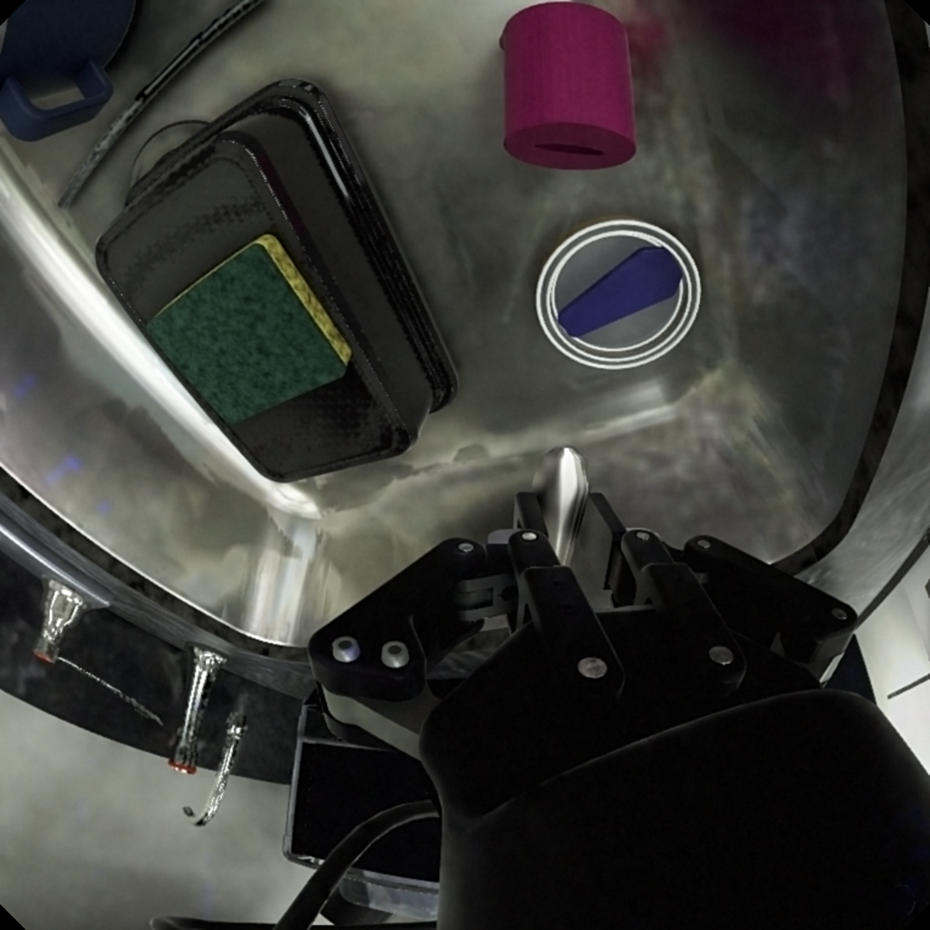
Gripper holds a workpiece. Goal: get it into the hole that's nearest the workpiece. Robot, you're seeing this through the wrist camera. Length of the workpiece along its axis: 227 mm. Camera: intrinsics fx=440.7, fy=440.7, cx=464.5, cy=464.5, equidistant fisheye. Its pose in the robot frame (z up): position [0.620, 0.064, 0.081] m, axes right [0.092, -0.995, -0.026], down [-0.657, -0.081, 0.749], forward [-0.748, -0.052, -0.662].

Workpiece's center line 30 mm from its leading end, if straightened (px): x=558, y=520
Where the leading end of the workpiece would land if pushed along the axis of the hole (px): x=576, y=154

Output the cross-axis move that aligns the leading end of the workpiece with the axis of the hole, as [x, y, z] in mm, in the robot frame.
[1.9, 3.4, 3.8]
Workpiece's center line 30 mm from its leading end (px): x=556, y=521
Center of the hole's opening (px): x=570, y=149
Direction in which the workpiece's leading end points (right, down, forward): [0.04, -0.95, -0.30]

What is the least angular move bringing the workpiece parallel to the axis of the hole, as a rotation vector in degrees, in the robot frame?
[1, -1, 1]

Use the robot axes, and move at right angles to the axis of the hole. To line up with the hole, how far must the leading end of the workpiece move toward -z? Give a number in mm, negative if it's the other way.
-3.8
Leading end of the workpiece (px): x=565, y=446

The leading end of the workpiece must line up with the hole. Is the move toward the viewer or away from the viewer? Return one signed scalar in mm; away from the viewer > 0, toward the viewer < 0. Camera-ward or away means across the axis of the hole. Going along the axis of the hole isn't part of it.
-5.0

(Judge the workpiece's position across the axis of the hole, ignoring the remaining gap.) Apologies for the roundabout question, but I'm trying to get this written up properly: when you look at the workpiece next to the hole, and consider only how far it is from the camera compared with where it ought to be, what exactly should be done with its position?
Move it closer to the camera
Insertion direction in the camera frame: [0.02, -0.95, -0.32]
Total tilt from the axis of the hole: 2°
